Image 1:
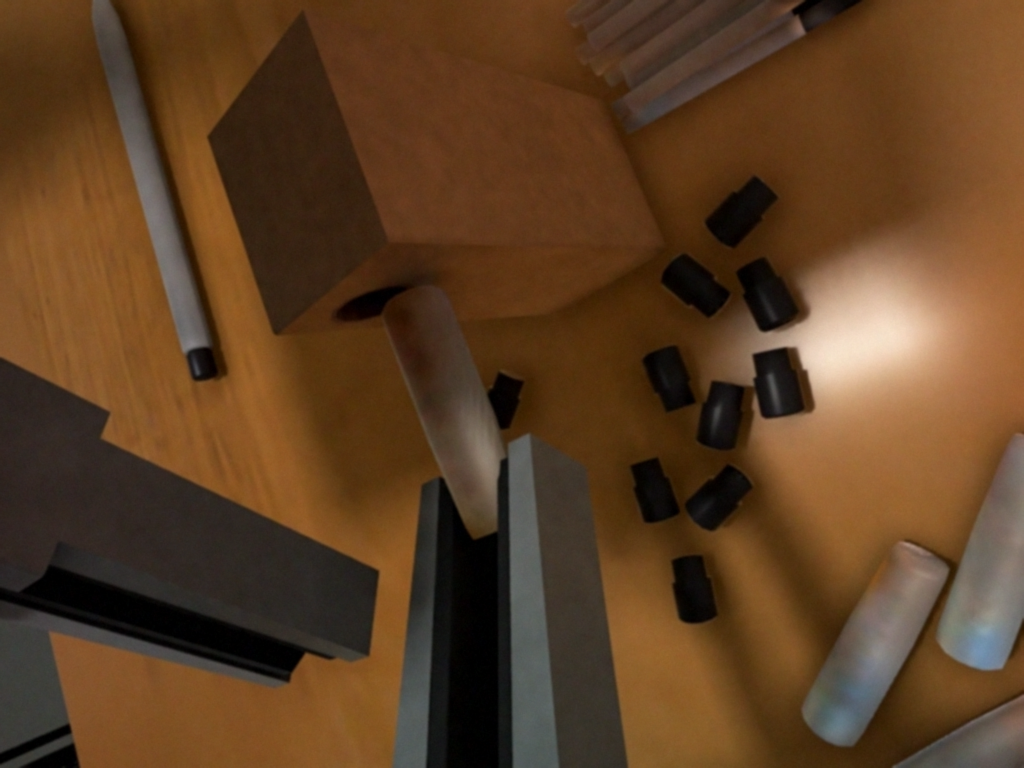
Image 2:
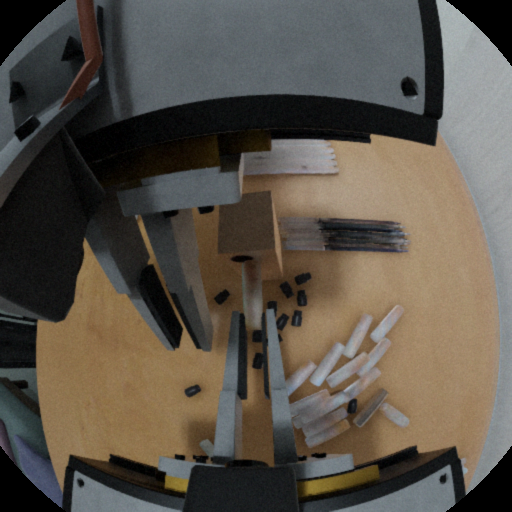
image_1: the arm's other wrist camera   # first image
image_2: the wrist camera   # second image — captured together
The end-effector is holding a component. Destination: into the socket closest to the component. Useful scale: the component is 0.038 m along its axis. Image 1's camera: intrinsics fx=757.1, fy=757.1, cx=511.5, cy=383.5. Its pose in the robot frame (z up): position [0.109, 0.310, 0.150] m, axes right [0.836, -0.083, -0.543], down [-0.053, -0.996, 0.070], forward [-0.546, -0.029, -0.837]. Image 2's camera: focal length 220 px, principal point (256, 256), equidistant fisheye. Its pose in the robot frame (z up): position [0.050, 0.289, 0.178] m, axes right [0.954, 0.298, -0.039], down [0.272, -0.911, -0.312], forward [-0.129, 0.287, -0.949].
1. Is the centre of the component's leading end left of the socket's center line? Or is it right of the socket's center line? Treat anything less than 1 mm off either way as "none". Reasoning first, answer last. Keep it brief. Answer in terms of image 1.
Leading end at (410, 297), socket at (374, 304)
Gap along the axis ≈ 1.0 mm
Pushed straight in, it lands at (408, 291)
Its miss has a component of 36.6 px right
Scale that way ≈ 6.47 px/mm
Offset = 36.6 / 6.47 = 5.7 mm
Answer: Right

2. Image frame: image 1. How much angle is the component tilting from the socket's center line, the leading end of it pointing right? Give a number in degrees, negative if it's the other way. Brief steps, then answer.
Leading end at (410, 297)
30 mm back along its center line: (481, 477)
If it were straight, that would be at (477, 479)
The difference has a component of 3.8 px right
At about 6.72 px/mm, that's 3.8 / 6.72 = 0.6 mm
Its back end leans asin(0.6 / 30) = 1° that way, so its leading end points left
Answer: -1

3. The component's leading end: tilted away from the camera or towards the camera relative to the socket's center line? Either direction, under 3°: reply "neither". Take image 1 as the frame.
neither
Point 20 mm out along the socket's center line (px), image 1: (417, 424)
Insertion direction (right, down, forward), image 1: [-0.36, -0.92, 0.15]
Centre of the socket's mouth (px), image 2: (242, 259)
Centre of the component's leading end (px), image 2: (251, 261)
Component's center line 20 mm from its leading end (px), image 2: (252, 297)
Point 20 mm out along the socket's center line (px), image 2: (242, 294)
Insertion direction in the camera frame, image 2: [-0.04, -0.95, 0.31]
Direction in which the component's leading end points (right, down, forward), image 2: [-0.04, -0.96, 0.29]
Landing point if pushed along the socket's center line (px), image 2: (251, 260)

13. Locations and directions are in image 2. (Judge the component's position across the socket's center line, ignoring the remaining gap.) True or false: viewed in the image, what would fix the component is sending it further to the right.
False
